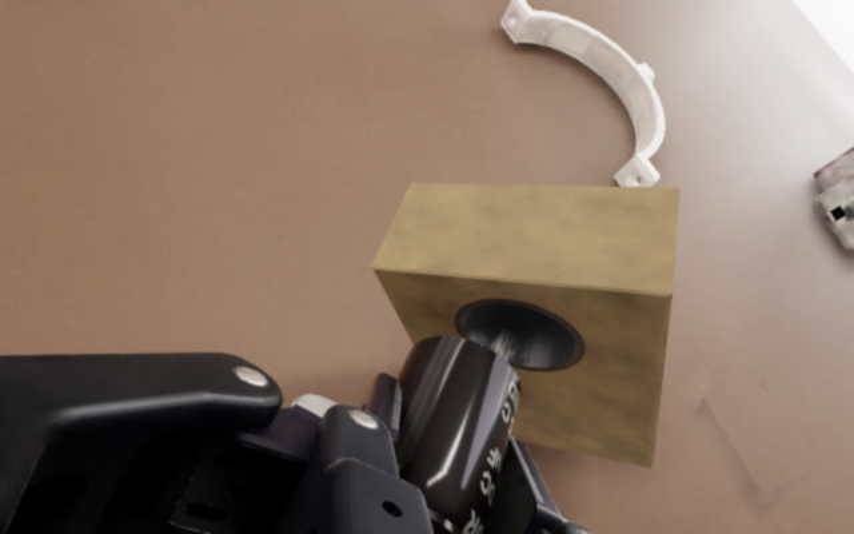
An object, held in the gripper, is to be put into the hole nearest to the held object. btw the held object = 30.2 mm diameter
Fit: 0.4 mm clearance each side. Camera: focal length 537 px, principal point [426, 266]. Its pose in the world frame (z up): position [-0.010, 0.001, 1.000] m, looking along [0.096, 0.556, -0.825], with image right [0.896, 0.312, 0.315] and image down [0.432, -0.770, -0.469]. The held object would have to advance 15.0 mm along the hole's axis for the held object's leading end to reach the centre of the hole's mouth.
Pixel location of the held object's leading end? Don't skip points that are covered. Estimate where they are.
[463, 374]
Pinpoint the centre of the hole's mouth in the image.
[517, 337]
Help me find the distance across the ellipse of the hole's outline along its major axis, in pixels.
117
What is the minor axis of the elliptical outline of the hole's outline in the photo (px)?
58
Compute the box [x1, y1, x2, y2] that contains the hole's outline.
[462, 303, 576, 367]
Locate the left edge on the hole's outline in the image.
[462, 321]
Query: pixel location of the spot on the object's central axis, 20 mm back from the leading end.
[438, 441]
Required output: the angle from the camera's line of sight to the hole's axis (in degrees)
60.3
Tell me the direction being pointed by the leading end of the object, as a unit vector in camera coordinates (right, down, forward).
[0.34, -0.63, 0.70]
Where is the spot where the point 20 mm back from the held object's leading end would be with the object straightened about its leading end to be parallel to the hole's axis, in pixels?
[440, 449]
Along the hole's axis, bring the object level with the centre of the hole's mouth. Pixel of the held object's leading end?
[478, 325]
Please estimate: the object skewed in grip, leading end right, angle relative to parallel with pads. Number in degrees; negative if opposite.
+1.6
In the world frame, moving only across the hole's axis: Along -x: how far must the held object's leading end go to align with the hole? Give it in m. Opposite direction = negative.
-0.0104
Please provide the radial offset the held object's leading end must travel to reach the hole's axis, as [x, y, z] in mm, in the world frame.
[10.4, 0.0, 3.0]
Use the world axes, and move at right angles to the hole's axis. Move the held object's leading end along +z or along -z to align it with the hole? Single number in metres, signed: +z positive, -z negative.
+0.0030
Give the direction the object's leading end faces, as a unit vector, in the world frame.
[0.10, 0.98, -0.17]
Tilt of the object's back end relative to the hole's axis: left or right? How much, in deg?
2.4° left
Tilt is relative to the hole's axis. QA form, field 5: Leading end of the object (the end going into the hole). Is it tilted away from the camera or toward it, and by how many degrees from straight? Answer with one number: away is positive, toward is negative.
11.2°
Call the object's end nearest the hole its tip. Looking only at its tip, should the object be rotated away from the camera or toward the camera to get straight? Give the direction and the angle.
Toward the camera, 11.2°
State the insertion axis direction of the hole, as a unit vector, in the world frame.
[0.00, 1.00, 0.00]
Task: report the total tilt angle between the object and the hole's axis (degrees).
11.4
